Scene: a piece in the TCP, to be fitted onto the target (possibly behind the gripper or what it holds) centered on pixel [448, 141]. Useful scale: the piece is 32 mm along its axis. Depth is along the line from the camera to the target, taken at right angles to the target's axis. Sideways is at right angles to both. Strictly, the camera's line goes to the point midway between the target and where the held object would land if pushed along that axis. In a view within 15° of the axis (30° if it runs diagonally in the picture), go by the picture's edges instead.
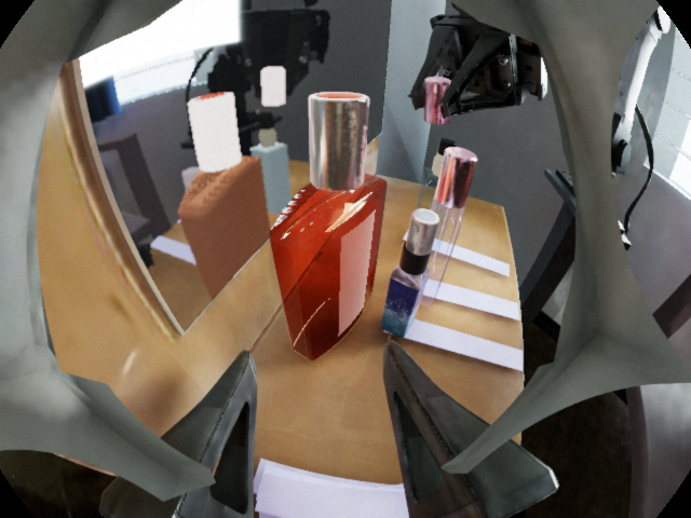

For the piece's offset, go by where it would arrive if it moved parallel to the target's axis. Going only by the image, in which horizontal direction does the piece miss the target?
Leftward
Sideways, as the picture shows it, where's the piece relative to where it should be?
Too far left
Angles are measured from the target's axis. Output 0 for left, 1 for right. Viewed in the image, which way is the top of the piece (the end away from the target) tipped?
0
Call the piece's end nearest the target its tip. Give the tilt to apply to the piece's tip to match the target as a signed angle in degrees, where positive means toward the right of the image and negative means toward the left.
-5°
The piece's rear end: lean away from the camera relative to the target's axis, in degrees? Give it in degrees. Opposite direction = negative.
-7
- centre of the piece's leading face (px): (436,120)
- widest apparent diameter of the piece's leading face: 27 px
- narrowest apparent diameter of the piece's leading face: 8 px
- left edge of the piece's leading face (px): (423,119)
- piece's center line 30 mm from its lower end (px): (438,80)
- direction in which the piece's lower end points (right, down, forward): [0.09, 0.69, 0.72]
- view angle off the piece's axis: 73°
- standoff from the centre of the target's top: 13.7 mm
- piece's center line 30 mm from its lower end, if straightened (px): (442,80)
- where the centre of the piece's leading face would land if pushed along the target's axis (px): (433,138)
